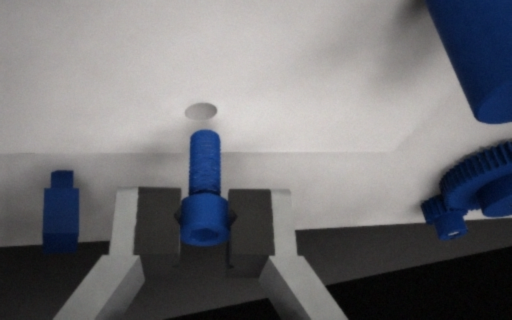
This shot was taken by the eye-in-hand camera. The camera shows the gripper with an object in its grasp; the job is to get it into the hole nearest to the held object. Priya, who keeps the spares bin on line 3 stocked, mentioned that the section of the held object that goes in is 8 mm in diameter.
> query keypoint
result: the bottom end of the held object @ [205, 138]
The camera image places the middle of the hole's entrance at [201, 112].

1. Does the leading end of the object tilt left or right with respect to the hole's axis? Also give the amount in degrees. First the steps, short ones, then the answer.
Leading end at [205, 138]
20 mm back along its center line: [204, 204]
If it were straight, that would be at [214, 207]
The difference has a component of 9.4 px left
At about 4.09 px/mm, that's 9.4 / 4.09 = 2.3 mm
Its rear end leans asin(2.3 / 20) = 7° that way, so its leading end points right
Answer: right, 7°
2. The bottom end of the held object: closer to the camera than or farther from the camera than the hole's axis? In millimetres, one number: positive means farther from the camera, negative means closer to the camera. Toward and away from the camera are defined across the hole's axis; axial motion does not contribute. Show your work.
Leading end at [205, 138], hole at [201, 112]
Gap along the axis ≈ 10.4 mm
Pushed straight in, it lands at [201, 106]
Its miss has a component of 6.0 px closer to the camera
Scale that way ≈ 2.02 px/mm
Offset = 6.0 / 2.02 = 3.0 mm
Answer: -3.0
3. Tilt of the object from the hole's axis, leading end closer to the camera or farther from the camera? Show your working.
If it were straight, the object would be seen about 59° from end-on
It's seen about 54° from end-on
Its rear end leans 59 - 54 = 5° closer to the camera, so its leading end points farther from the camera
Answer: farther
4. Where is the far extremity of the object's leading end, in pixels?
[206, 147]
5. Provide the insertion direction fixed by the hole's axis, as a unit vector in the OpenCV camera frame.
[-0.16, -0.87, 0.46]
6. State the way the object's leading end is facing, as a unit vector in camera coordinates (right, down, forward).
[-0.05, -0.83, 0.56]
